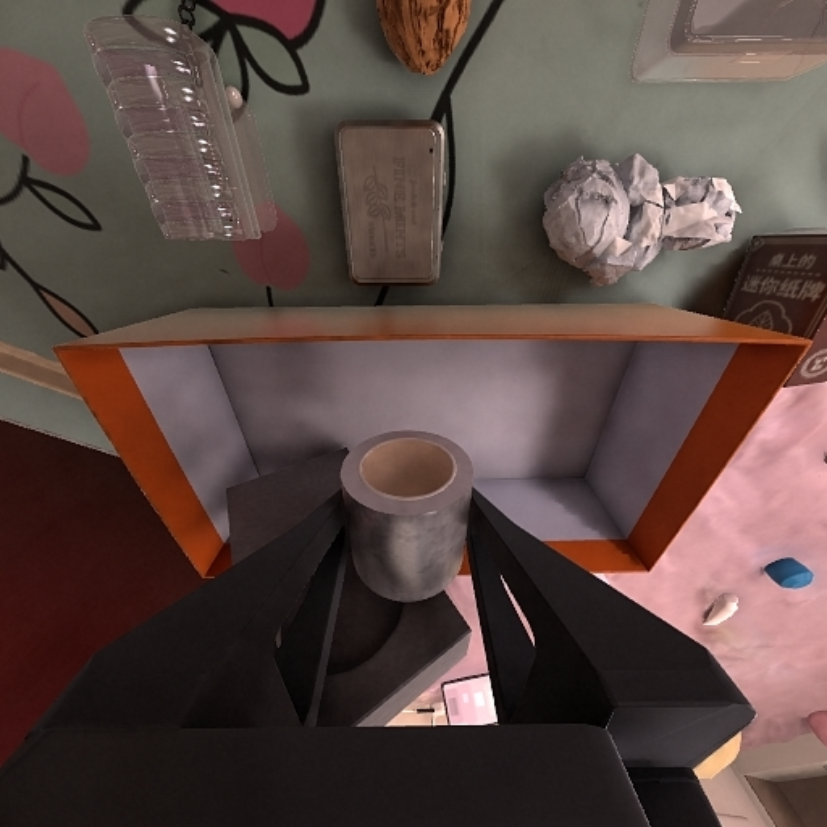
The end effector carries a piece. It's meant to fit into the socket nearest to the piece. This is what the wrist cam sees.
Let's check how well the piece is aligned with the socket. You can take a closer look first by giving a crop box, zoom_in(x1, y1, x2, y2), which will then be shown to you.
zoom_in(240, 430, 620, 810)
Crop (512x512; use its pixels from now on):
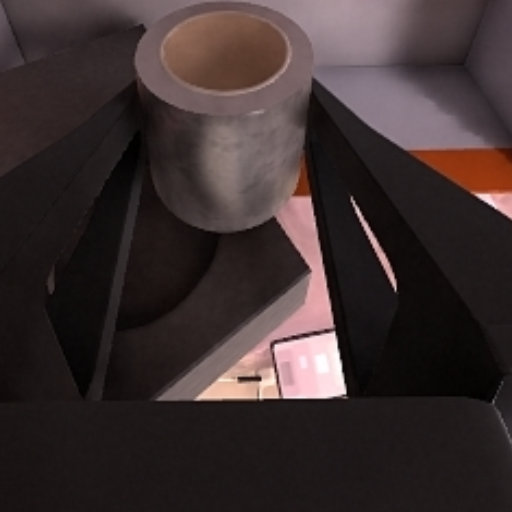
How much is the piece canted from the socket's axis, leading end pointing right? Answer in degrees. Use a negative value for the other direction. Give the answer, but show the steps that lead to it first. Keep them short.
Leading end at (226, 156)
30 mm back along its center line: (225, 83)
If it were straight, that would be at (225, 88)
The difference has a component of 1.3 px right
At about 3.65 px/mm, that's 1.3 / 3.65 = 0.4 mm
Its tail end leans asin(0.4 / 30) = 1° that way, so its leading end points left
Answer: -1
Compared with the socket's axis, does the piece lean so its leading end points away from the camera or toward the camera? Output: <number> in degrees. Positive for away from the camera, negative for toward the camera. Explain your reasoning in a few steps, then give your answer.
Leading end at (226, 156)
30 mm back along its center line: (225, 83)
If it were straight, that would be at (225, 88)
The difference has a component of 4.4 px away from the camera
At about 2.82 px/mm, that's 4.4 / 2.82 = 1.6 mm
Its tail end leans asin(1.6 / 30) = 3° that way, so its leading end points toward the camera
Answer: -3
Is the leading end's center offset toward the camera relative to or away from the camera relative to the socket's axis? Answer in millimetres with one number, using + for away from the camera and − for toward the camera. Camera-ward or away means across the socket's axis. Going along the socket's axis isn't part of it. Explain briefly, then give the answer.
Leading end at (226, 156), socket at (135, 218)
Gap along the axis ≈ 11.4 mm
Pushed straight in, it lands at (226, 177)
Its miss has a component of 19.5 px away from the camera
Scale that way ≈ 3.17 px/mm
Offset = 19.5 / 3.17 = 6.2 mm
Answer: 6.2
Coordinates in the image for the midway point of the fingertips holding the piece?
(225, 91)
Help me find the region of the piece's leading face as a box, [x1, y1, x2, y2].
[151, 101, 300, 233]
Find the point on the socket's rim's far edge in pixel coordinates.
(134, 143)
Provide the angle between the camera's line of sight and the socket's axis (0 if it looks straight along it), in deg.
29
